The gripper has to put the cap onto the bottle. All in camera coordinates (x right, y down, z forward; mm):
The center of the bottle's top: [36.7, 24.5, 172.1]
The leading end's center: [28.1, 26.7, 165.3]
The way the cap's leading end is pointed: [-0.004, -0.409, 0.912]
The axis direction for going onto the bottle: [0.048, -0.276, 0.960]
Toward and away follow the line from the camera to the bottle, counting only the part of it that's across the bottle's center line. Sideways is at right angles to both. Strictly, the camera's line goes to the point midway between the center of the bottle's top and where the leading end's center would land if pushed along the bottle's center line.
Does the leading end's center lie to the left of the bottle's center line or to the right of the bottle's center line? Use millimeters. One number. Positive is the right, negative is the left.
-8
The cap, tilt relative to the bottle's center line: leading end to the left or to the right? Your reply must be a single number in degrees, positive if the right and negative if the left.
-0.2
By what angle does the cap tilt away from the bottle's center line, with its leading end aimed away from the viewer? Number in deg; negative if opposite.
-8.7
